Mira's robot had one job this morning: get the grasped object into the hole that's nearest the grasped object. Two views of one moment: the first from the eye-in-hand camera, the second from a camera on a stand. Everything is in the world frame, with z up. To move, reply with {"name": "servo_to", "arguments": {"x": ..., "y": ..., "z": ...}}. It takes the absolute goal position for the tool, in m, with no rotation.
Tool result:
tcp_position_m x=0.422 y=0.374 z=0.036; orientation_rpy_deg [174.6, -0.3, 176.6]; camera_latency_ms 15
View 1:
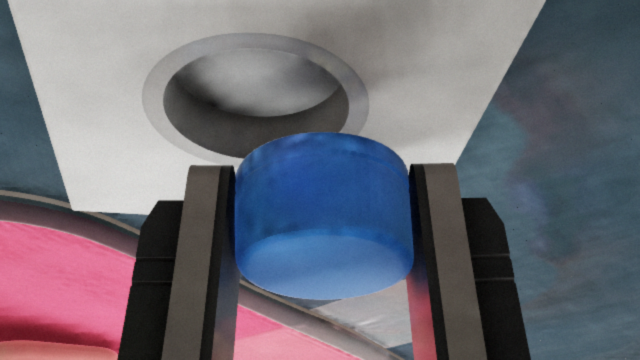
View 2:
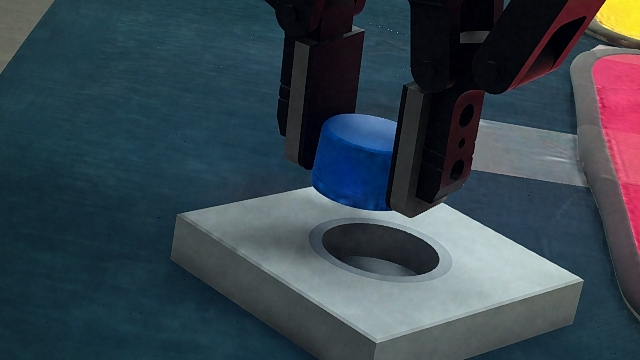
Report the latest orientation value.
[174.6, -0.3, 176.6]
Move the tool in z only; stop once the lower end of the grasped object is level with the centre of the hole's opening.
{"name": "servo_to", "arguments": {"x": 0.422, "y": 0.374, "z": 0.024}}
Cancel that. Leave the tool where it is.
{"name": "servo_to", "arguments": {"x": 0.422, "y": 0.374, "z": 0.036}}
